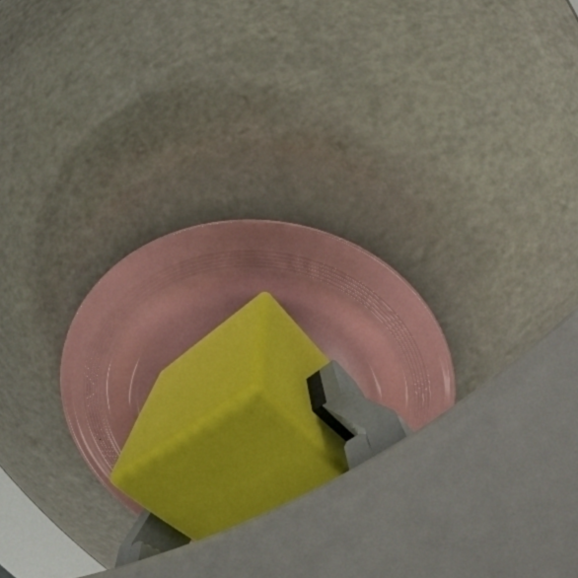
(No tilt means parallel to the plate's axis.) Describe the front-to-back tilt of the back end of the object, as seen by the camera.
Leaning away from the camera
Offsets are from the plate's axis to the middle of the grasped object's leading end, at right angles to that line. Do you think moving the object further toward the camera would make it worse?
Yes
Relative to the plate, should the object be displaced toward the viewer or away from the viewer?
Away from the viewer
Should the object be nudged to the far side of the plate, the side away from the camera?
Yes
